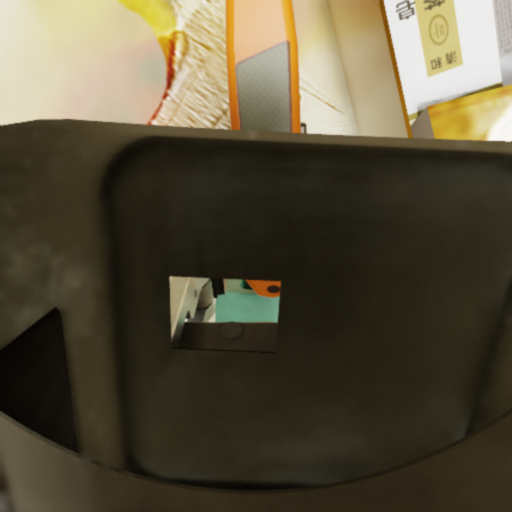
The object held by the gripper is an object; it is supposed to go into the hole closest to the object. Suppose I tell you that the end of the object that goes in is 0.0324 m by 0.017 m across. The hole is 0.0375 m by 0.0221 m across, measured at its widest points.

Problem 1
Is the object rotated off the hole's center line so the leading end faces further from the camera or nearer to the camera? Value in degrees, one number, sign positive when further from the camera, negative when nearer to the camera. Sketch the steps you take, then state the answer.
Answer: If it were straight, the object would be seen about 65° from end-on
It's seen about 54° from end-on
Its back end leans 65 - 54 = 11° nearer to the camera, so its leading end points further from the camera
=> 11

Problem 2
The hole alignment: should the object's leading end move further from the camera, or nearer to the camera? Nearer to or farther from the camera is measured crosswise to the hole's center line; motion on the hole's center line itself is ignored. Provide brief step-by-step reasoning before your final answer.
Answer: Leading end at [270, 291], hole at [270, 284]
Gap along the axis ≈ 4.0 mm
Pushed straight in, it lands at [270, 297]
Its miss has a component of 13.8 px nearer to the camera
Scale that way ≈ 0.71 px/mm
Offset = 13.8 / 0.71 = 19.4 mm
=> further

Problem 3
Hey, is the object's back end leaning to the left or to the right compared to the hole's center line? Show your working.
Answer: Leading end at [270, 291]
50 mm back along its center line: [267, 210]
If it were straight, that would be at [277, 205]
The difference has a component of 9.3 px to the left
At about 1.96 px/mm, that's 9.3 / 1.96 = 4.7 mm
Its back end leans asin(4.7 / 50) = 5° that way, so its leading end points to the right
=> left

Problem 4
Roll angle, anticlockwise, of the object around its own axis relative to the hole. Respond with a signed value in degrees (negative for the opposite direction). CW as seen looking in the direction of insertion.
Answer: 1

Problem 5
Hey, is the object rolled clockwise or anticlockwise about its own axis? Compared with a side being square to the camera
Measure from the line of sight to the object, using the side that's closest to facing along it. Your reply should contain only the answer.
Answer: clockwise
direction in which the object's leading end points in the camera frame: [0.06, 0.87, 0.50]
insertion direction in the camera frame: [-0.05, 0.94, 0.33]
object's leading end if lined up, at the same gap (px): [271, 278]
